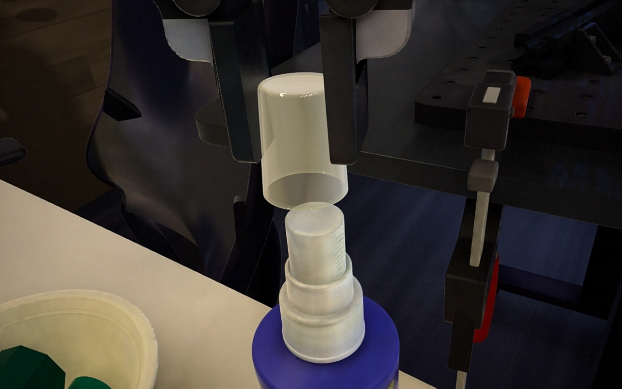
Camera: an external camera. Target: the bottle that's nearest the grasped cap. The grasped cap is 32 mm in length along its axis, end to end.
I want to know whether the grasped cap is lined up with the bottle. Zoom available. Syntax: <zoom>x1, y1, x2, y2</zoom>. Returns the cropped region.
<zoom>150, 30, 390, 270</zoom>
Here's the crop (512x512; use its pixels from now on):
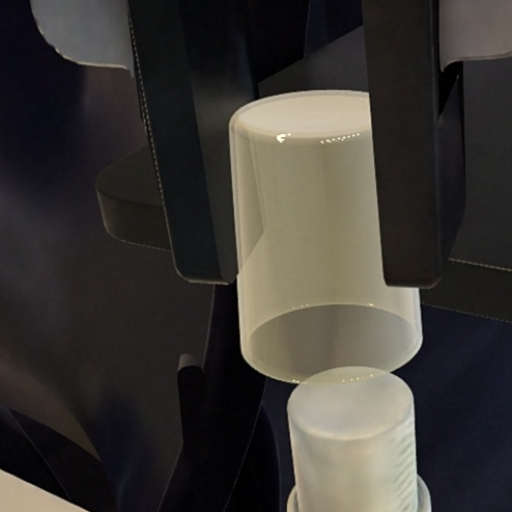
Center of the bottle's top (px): (349, 398)
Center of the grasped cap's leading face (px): (331, 341)
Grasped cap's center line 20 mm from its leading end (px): (322, 200)
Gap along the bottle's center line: 7.1 mm
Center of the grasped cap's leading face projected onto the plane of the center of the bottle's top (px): (336, 384)
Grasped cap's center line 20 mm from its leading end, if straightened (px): (317, 205)
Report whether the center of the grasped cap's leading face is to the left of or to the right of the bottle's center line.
Left
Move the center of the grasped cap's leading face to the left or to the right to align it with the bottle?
Right
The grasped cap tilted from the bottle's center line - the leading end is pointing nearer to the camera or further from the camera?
Nearer
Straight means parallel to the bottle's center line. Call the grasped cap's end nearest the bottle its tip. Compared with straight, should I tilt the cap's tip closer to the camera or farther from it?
Farther from the camera.
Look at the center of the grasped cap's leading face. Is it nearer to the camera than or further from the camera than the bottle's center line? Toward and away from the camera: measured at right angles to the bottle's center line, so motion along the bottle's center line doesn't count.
Further
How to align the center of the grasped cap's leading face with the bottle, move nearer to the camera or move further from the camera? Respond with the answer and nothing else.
Nearer
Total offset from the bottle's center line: 4.1 mm
